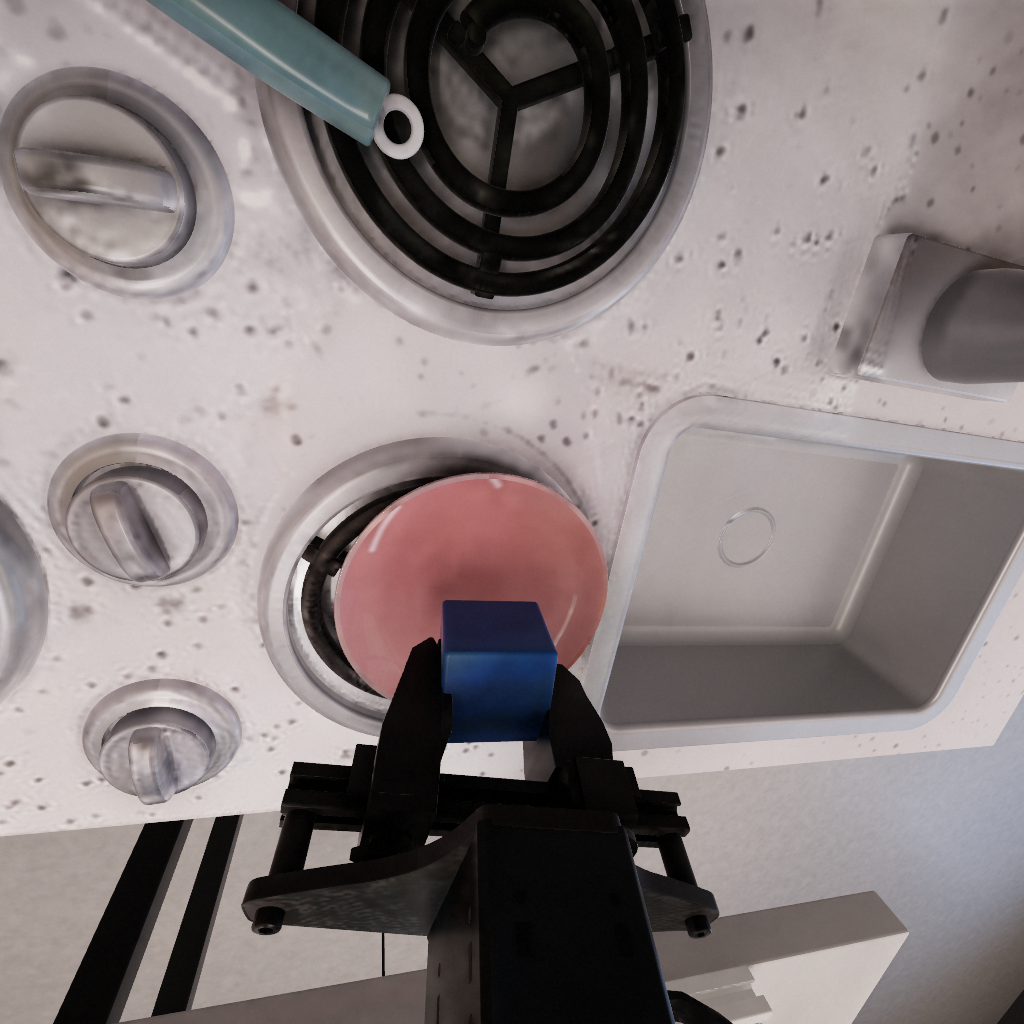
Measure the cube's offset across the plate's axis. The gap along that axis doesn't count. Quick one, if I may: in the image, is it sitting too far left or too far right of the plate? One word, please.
left
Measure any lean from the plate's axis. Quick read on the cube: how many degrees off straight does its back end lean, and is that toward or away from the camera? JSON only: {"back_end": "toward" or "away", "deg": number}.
{"back_end": "toward", "deg": 4.5}
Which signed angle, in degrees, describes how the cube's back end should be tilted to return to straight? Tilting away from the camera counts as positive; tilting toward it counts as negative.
+4.5°
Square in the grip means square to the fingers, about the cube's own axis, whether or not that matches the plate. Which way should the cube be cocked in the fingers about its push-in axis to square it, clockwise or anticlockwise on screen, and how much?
clockwise, 8.6°
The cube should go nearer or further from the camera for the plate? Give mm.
Nearer, 0.7 mm.
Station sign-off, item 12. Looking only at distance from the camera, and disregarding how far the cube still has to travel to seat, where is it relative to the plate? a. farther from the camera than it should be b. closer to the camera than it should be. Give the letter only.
a
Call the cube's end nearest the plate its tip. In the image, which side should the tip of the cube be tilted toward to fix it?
Left
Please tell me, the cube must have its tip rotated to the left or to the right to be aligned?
To the left.
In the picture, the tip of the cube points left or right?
right
